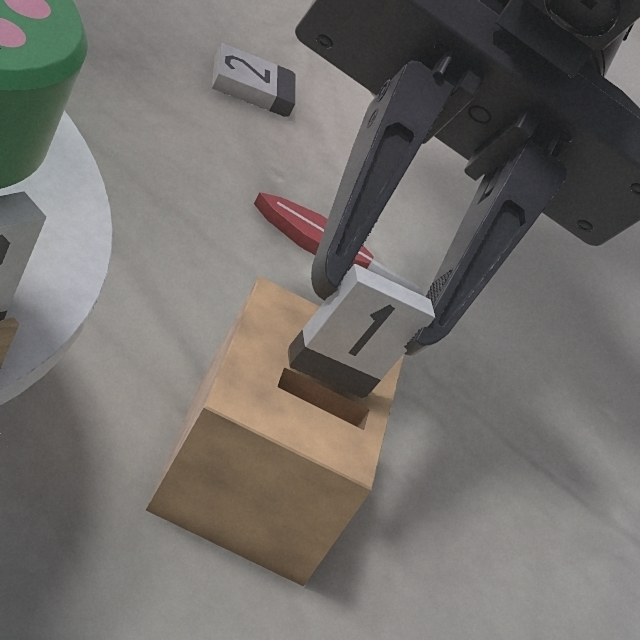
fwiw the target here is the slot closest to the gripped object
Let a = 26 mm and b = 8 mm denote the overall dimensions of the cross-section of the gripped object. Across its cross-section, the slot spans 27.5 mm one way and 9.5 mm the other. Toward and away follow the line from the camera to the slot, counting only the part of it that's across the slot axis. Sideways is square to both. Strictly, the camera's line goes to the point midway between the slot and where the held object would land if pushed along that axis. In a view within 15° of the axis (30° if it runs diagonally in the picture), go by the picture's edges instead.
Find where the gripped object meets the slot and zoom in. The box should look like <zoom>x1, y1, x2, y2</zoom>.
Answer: <zoom>230, 240, 430, 440</zoom>
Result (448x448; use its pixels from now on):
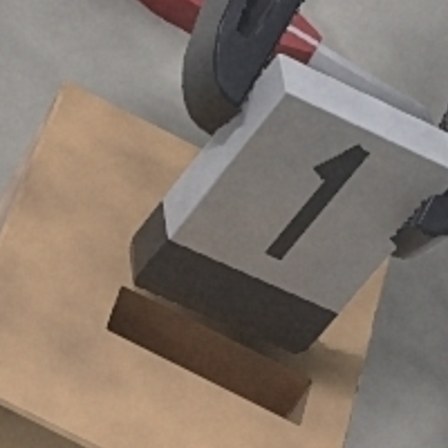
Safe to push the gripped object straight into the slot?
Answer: Not yet. Swing the gripped object's back end 6.3° to the left and 6.5° nearer to the camera, pivoting on its bottom. Twist it 16.6° clockwise, as seen from its back end. Shift the gripped object 3 mm to the right and 4 mm nearer to the camera. Then push it straight in.
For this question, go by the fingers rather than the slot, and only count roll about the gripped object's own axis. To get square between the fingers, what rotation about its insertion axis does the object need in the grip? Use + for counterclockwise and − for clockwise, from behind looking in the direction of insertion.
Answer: -17.7°
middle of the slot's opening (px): (210, 355)
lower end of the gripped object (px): (212, 303)
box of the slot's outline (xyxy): [105, 284, 312, 426]
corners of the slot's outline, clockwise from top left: (121, 284), (312, 380), (300, 426), (105, 329)
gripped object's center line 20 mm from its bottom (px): (301, 196)
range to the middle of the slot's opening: 39.8 cm
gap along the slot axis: 4 mm
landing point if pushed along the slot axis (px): (199, 324)
